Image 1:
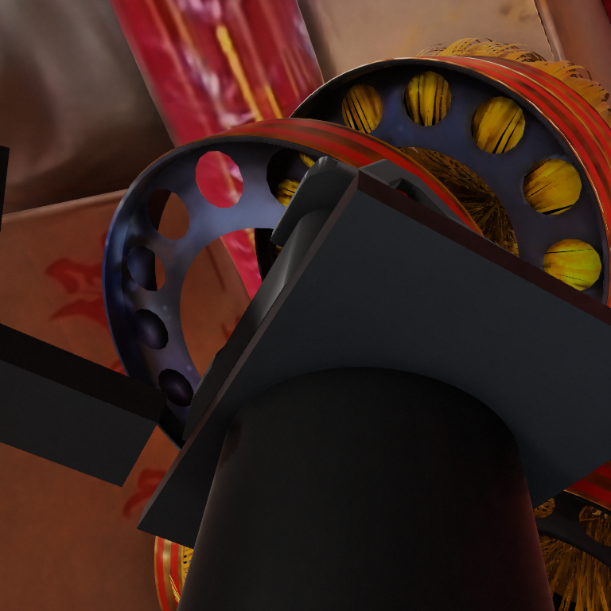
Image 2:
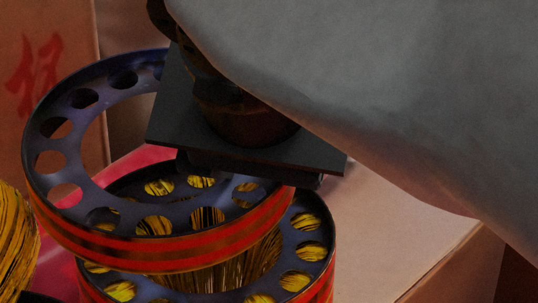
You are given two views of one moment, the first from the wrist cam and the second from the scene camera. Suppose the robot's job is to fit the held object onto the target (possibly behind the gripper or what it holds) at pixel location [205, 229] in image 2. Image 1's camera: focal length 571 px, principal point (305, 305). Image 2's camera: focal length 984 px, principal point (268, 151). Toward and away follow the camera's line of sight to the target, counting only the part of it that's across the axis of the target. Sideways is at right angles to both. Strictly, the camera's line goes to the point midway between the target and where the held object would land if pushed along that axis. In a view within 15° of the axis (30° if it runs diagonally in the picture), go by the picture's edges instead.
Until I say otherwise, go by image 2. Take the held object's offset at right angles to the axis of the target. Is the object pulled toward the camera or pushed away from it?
pushed
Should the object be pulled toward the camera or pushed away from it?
pulled
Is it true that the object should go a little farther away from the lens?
No
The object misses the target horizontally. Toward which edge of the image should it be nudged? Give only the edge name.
right
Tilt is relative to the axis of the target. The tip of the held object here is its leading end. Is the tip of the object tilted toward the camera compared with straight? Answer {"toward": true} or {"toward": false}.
{"toward": false}
